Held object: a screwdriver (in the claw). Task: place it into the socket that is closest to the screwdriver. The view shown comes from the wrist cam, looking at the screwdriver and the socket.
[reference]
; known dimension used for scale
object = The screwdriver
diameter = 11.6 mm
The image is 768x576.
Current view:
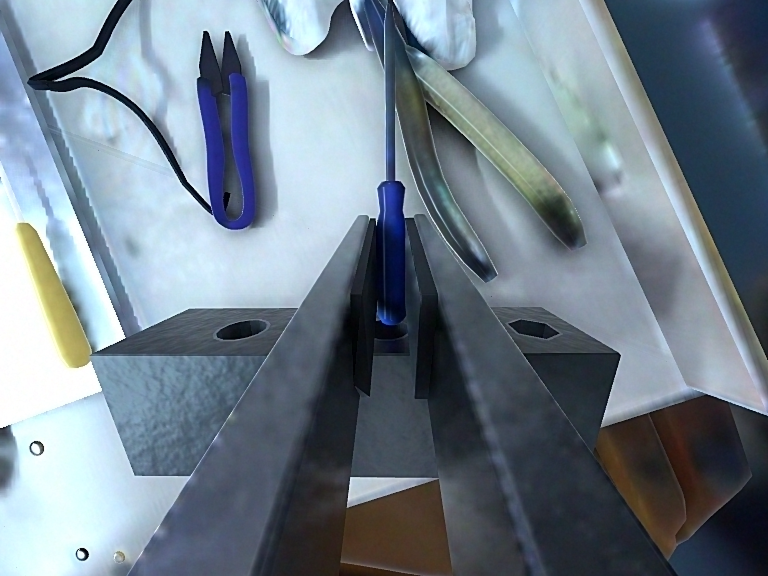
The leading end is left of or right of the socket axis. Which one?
Right

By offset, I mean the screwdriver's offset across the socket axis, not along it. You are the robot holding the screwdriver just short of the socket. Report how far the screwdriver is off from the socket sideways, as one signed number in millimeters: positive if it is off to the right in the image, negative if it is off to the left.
+2.2 mm

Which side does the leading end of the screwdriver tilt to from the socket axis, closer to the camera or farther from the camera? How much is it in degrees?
Farther, 1°

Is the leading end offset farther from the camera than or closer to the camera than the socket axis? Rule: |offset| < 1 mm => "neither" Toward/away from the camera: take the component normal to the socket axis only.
Farther

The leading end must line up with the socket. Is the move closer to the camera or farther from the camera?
Closer
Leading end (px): (392, 320)
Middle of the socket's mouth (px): (386, 328)
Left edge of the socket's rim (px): (363, 328)
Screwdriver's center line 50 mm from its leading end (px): (391, 182)
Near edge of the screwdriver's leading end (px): (392, 326)
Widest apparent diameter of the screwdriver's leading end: 25 px
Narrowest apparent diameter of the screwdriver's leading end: 10 px
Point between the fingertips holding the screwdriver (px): (391, 254)
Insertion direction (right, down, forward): [0.01, 0.96, 0.28]
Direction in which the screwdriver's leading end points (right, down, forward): [0.01, 0.96, 0.29]
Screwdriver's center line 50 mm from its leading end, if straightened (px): (391, 182)
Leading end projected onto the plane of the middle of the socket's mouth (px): (392, 322)
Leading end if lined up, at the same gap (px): (386, 326)
